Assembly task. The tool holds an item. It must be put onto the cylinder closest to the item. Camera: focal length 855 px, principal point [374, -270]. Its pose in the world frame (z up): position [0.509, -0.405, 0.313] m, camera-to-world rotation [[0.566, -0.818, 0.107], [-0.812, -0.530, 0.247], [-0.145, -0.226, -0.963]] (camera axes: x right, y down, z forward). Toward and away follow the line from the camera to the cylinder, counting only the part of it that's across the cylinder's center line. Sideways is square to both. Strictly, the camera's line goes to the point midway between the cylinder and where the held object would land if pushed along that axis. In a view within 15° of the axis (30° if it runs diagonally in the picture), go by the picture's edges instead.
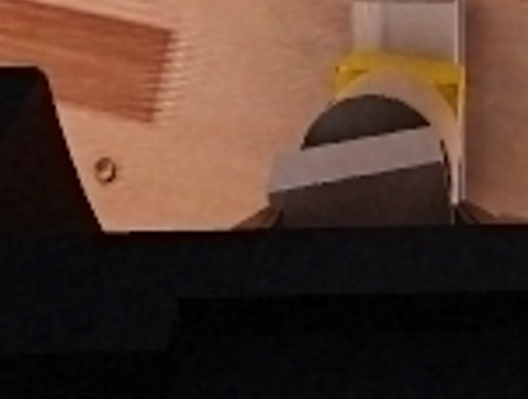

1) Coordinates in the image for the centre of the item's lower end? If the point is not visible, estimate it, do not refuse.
[368, 221]
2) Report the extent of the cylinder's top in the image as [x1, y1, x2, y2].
[292, 92, 452, 269]
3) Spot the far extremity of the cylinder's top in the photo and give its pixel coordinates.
[333, 257]
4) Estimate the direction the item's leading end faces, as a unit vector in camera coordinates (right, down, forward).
[-0.02, 0.06, 1.00]
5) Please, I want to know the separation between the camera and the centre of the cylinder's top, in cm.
18.1 cm
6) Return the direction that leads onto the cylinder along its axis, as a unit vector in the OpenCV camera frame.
[0.15, 0.23, 0.96]
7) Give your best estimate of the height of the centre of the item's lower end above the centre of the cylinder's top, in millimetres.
8.0 mm
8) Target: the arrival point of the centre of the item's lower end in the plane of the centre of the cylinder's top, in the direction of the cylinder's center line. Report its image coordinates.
[374, 207]
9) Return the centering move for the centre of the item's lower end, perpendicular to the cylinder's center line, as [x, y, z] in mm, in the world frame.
[3.8, 3.2, 0.0]
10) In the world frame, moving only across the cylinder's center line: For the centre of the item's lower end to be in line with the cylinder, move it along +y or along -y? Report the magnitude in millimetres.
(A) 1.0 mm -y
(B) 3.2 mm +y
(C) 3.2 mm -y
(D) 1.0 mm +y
B
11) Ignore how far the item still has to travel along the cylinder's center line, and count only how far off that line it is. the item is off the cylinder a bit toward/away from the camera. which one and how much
away, 4.1 mm
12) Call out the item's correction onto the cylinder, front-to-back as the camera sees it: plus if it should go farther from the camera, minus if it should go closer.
-4.1 mm
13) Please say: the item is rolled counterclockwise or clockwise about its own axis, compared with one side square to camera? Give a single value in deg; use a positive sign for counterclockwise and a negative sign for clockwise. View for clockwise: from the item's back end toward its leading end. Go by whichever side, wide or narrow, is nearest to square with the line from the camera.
8
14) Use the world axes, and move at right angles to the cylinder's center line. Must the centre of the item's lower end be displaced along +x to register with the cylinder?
Yes
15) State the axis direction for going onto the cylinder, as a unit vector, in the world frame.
[0.00, 0.00, -1.00]
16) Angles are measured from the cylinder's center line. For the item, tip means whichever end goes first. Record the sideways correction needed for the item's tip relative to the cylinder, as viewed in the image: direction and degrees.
Right, 13°
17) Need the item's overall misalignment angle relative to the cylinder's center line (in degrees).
13°
